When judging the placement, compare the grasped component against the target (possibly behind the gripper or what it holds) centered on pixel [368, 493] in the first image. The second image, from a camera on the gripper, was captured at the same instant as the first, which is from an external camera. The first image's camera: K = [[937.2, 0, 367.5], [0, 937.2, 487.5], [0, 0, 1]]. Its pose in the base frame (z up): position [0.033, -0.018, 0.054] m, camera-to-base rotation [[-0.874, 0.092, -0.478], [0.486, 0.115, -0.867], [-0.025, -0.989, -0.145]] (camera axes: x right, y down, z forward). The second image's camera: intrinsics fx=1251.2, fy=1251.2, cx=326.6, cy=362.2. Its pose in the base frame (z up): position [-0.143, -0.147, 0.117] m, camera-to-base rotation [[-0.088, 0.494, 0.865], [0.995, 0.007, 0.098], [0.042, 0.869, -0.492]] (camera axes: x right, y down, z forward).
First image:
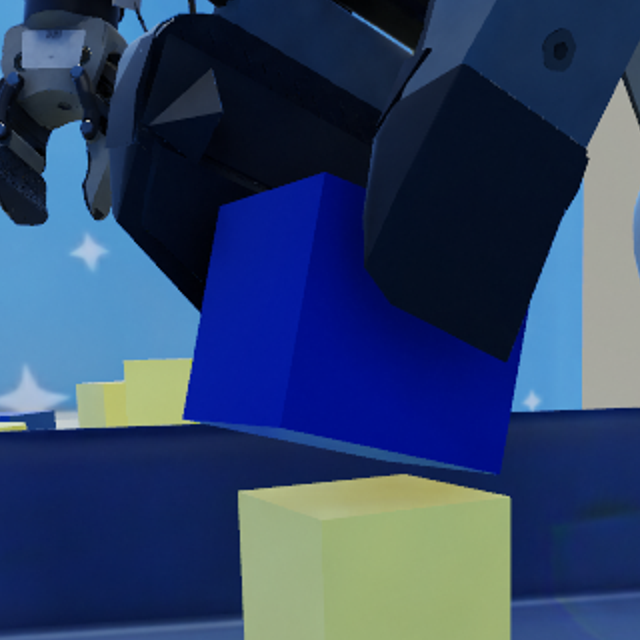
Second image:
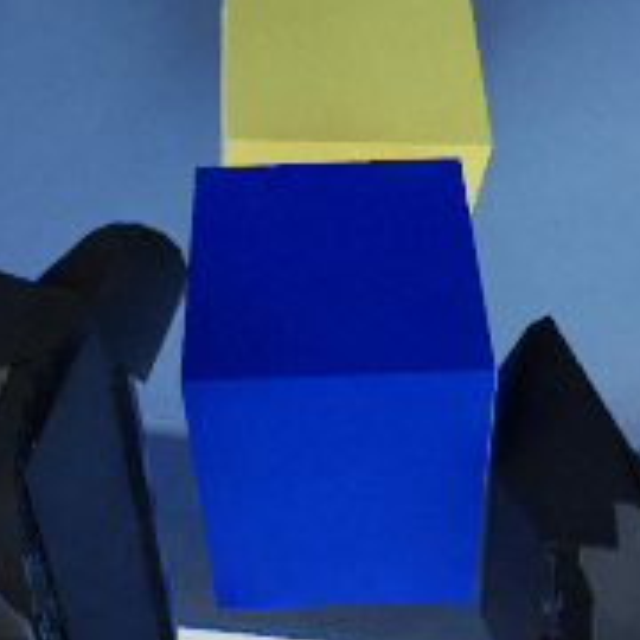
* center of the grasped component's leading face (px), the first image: (340, 446)
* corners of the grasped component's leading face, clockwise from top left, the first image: (182, 419), (280, 427), (499, 474), (383, 460)
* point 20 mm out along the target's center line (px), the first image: (364, 347)
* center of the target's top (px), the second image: (348, 224)
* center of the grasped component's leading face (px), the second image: (332, 289)
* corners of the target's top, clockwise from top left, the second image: (227, 139), (494, 145), (447, 294), (222, 291)
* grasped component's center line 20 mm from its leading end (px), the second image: (338, 423)
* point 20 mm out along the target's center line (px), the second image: (357, 379)
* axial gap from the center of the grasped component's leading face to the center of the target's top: 7 mm
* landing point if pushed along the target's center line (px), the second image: (329, 241)
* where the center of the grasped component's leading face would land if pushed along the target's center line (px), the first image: (341, 494)
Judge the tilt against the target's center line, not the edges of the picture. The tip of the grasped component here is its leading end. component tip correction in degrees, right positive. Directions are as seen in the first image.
12
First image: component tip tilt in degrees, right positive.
-12
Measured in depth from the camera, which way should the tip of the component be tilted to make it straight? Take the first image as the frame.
Away from the camera
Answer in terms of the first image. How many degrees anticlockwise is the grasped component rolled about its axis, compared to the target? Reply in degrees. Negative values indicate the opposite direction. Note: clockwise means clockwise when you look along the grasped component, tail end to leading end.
6
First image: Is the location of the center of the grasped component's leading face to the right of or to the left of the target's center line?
left
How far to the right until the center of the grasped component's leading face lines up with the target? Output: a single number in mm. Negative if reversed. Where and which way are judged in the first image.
4
